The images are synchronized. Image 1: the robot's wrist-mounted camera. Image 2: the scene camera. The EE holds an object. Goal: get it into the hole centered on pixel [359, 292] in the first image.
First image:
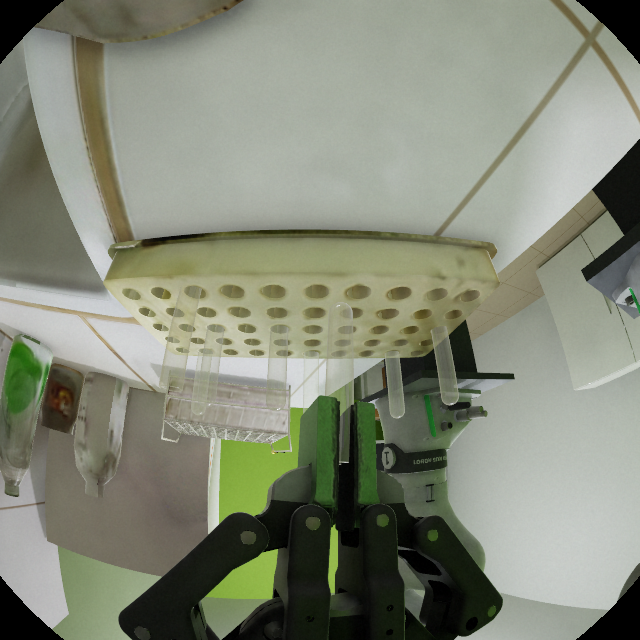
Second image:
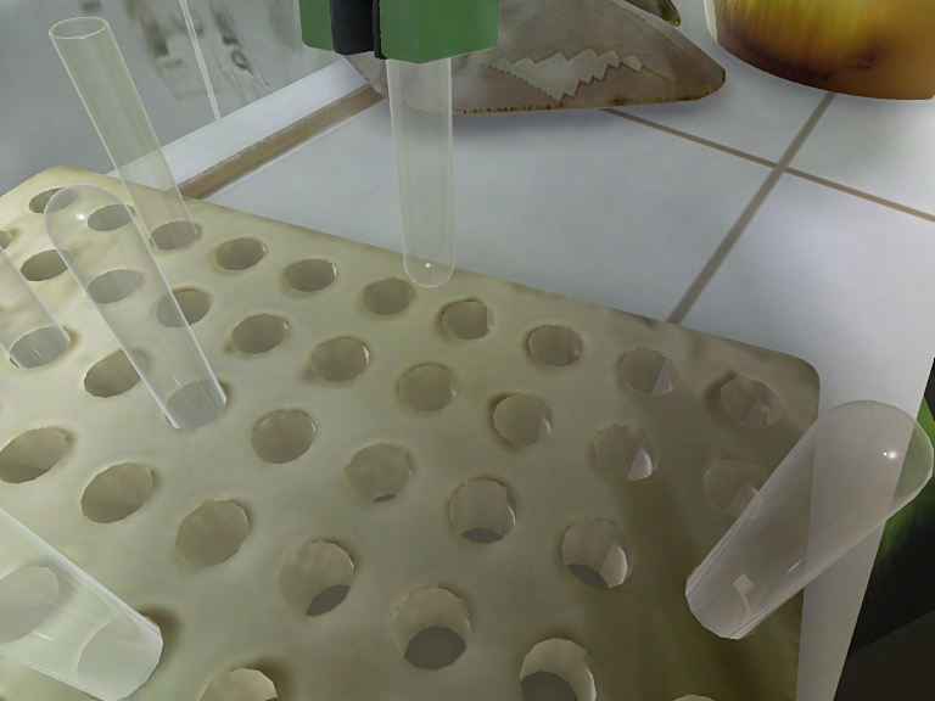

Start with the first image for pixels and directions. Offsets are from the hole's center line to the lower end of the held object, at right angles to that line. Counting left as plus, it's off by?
9 mm
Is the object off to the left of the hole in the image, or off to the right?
It's off to the left.
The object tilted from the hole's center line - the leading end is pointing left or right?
right
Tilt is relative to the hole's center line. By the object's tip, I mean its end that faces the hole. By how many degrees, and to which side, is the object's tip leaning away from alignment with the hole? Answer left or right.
2 degrees, right
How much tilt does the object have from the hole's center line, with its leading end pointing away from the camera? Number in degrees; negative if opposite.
8
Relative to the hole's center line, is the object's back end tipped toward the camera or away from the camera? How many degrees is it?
toward, 8°
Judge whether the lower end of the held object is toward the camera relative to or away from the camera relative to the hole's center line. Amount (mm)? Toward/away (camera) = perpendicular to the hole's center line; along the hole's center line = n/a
toward, 2 mm
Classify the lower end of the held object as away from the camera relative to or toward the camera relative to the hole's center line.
toward
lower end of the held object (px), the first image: (340, 304)
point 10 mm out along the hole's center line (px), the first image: (361, 310)
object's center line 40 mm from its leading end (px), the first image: (339, 383)
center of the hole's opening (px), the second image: (468, 320)
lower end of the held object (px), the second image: (430, 283)
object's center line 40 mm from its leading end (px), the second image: (420, 102)
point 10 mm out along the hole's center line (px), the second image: (468, 288)
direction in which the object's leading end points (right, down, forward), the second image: [0.01, 0.75, 0.66]
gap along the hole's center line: 8 mm
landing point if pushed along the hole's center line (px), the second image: (432, 306)
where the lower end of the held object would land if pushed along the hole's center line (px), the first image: (340, 291)
